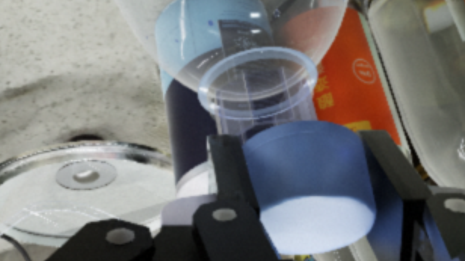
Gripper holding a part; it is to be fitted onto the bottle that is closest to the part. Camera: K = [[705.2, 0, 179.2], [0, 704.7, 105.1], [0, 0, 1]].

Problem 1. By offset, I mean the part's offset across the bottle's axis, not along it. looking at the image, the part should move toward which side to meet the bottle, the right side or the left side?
the left side

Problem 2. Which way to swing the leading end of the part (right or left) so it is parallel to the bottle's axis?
Left

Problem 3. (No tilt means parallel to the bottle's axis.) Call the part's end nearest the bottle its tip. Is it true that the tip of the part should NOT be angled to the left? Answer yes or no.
no

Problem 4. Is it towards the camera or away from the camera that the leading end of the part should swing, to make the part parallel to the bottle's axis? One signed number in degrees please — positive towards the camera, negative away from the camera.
5

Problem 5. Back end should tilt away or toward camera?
away

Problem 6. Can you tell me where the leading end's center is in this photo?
[299, 157]

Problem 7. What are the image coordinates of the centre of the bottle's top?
[270, 145]

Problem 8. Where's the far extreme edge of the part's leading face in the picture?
[304, 188]

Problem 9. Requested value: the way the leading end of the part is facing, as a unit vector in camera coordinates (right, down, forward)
[-0.03, -0.79, 0.61]

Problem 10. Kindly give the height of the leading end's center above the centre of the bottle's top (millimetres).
4.7 mm

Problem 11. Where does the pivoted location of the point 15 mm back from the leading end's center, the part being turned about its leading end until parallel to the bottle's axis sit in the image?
[313, 215]

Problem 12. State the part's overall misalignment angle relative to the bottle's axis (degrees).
7°

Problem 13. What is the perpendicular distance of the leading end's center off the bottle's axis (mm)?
5.9 mm
